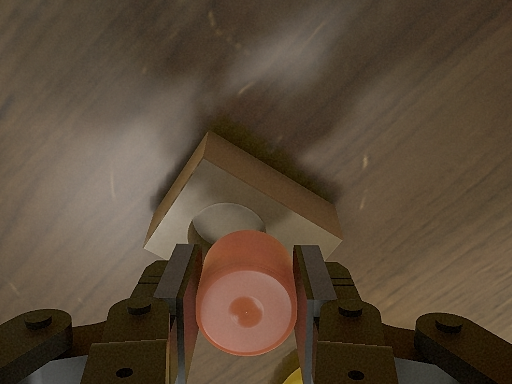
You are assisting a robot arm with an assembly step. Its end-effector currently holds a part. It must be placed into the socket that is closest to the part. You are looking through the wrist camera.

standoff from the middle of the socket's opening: 30.0 mm
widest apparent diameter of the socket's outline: 80 px
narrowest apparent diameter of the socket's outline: 68 px
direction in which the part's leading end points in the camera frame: [0.01, -0.27, 0.96]
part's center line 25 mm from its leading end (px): (246,312)
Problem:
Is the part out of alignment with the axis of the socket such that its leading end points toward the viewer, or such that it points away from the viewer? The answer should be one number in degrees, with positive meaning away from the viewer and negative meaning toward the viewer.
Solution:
11
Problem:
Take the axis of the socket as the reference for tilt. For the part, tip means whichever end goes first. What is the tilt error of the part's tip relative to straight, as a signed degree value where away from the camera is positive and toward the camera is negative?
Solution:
+11°
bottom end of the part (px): (248,272)
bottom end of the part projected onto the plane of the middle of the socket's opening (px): (249,222)
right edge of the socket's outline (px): (266,240)
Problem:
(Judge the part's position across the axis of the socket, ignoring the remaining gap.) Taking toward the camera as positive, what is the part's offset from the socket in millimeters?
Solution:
6.9 mm
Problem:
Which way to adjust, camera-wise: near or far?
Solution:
Far.
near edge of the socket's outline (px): (228,202)
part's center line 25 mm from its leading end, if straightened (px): (246,328)
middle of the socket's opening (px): (227,237)
